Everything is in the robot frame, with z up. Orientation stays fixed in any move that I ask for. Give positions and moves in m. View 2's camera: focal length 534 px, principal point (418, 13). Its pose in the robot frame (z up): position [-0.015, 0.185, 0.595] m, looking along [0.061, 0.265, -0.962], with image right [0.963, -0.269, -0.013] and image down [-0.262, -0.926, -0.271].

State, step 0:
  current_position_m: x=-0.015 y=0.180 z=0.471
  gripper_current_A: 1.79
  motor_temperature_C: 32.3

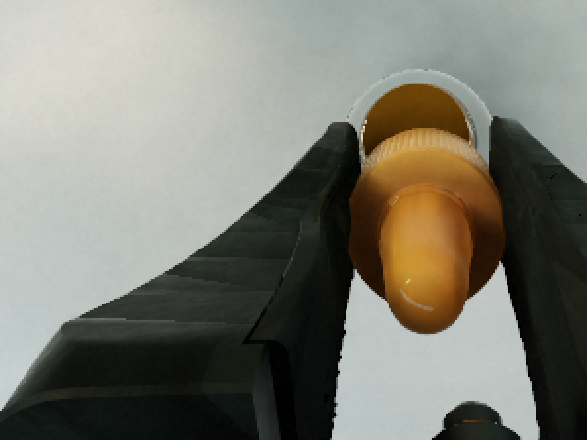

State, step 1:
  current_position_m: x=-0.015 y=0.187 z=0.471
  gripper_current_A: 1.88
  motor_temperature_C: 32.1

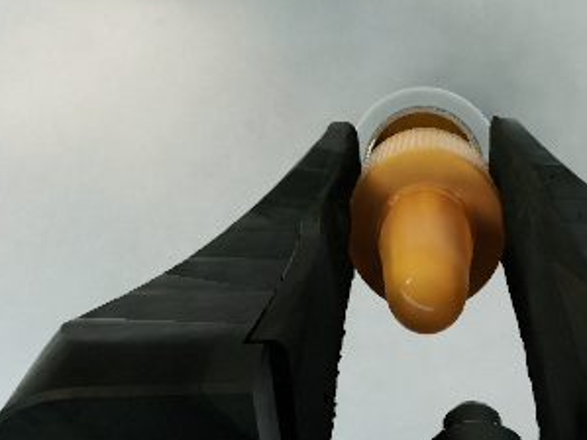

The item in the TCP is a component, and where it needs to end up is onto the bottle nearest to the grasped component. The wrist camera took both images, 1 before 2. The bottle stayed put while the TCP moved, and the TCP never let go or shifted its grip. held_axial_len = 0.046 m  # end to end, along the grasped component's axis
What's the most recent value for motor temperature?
32.1 C

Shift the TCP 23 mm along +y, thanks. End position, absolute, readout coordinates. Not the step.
x=-0.015 y=0.210 z=0.471

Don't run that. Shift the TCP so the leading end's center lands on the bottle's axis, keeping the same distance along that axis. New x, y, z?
x=-0.014 y=0.194 z=0.471
